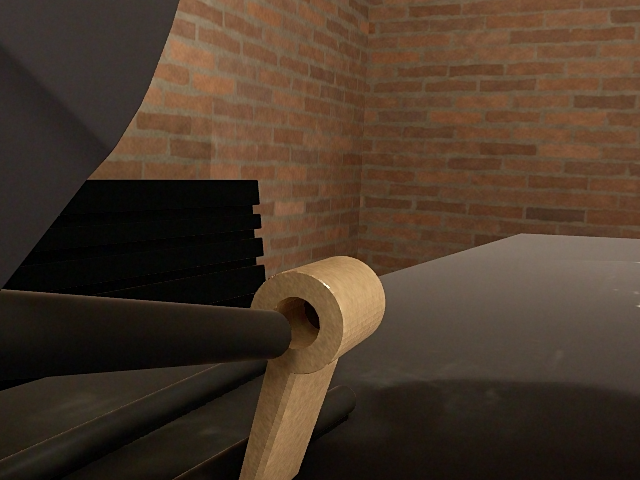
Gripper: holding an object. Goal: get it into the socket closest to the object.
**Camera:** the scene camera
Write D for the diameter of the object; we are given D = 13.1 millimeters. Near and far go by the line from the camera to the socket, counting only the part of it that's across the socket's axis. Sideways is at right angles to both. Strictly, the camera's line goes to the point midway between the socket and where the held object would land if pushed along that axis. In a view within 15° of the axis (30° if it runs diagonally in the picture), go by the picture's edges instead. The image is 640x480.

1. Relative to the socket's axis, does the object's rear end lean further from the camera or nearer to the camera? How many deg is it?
nearer, 6 degrees
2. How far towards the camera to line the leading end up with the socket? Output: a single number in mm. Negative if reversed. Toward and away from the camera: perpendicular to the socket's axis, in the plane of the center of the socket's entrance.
0.3
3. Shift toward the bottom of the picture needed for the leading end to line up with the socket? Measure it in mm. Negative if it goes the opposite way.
-0.1
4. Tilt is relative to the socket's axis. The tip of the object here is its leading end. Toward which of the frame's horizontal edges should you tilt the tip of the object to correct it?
Toward the top edge
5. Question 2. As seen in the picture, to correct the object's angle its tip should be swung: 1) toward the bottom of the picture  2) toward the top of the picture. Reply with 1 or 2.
2
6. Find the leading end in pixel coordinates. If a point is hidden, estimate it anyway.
[272, 334]
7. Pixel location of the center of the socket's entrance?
[295, 323]
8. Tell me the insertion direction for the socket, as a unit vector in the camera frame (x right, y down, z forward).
[0.37, -0.09, 0.92]
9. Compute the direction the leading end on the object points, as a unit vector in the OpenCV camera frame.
[0.36, 0.13, 0.93]
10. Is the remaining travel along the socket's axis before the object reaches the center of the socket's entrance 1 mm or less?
no
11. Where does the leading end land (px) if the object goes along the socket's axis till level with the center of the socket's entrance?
[294, 323]
